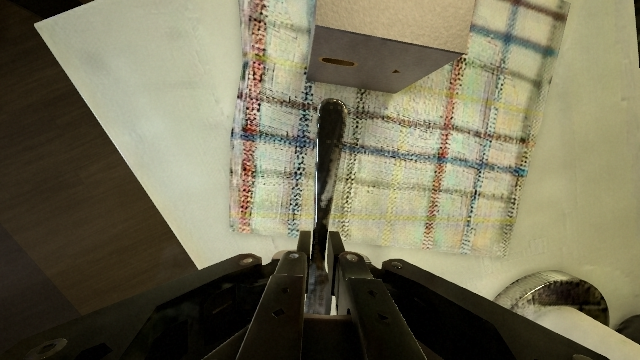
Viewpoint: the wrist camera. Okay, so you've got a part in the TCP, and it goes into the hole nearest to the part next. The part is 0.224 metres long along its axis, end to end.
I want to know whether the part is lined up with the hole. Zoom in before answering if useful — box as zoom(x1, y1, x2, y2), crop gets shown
zoom(270, 50, 460, 240)
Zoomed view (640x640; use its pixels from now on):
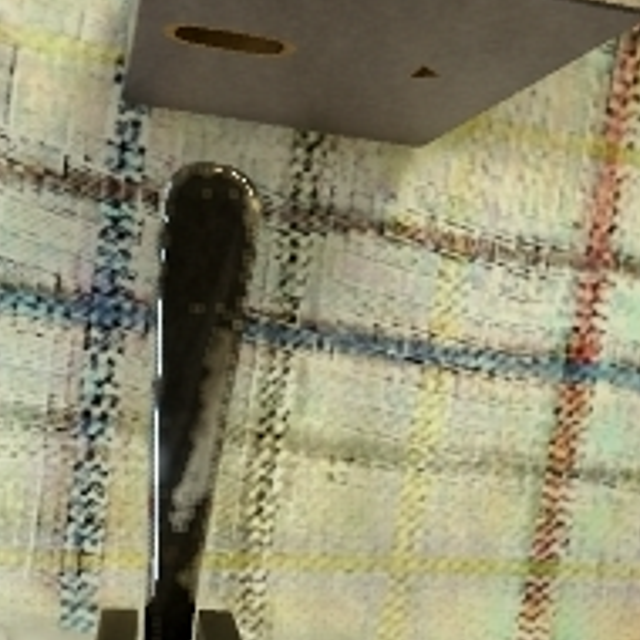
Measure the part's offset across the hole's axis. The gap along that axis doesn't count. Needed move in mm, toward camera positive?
-2.6 mm
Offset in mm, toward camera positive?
2.6 mm
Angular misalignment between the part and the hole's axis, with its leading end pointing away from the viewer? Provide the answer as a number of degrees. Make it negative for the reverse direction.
1
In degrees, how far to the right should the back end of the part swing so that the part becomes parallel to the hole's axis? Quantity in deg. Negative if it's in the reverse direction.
0
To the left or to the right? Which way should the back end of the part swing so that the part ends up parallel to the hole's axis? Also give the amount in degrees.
0°
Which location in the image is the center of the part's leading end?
[215, 163]
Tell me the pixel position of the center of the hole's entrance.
[229, 41]
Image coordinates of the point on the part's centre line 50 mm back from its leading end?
[188, 432]
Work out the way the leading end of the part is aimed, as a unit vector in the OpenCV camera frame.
[0.10, -0.99, -0.12]
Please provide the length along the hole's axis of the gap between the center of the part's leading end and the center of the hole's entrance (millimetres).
22.3 mm
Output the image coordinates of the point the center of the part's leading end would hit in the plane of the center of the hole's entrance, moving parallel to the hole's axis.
[228, 33]
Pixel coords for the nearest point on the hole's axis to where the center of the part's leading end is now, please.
[217, 168]
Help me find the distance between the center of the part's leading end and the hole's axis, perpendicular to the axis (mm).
2.7 mm
